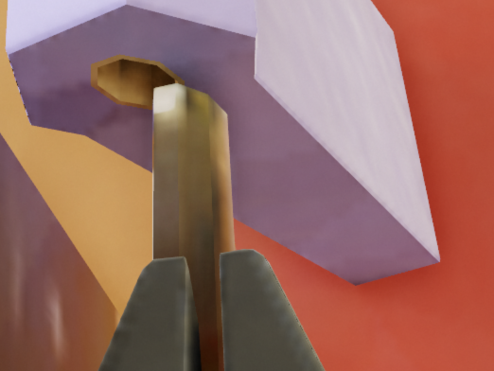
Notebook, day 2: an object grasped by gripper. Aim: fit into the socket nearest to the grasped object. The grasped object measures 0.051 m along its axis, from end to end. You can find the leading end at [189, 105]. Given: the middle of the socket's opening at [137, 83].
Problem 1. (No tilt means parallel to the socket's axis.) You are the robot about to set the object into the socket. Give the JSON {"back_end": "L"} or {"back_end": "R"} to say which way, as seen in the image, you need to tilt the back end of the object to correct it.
{"back_end": "R"}

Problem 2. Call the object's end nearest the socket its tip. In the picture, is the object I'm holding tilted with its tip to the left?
No

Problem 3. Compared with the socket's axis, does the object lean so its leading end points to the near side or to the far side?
far side

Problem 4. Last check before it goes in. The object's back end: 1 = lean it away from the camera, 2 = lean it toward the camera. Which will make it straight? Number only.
1

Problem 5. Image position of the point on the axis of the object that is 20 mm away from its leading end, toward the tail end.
[194, 283]

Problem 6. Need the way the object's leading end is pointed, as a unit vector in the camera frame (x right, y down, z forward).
[-0.06, -0.73, 0.68]

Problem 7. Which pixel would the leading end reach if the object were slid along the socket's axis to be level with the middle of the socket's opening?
[188, 80]

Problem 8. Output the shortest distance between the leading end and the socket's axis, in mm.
5 mm
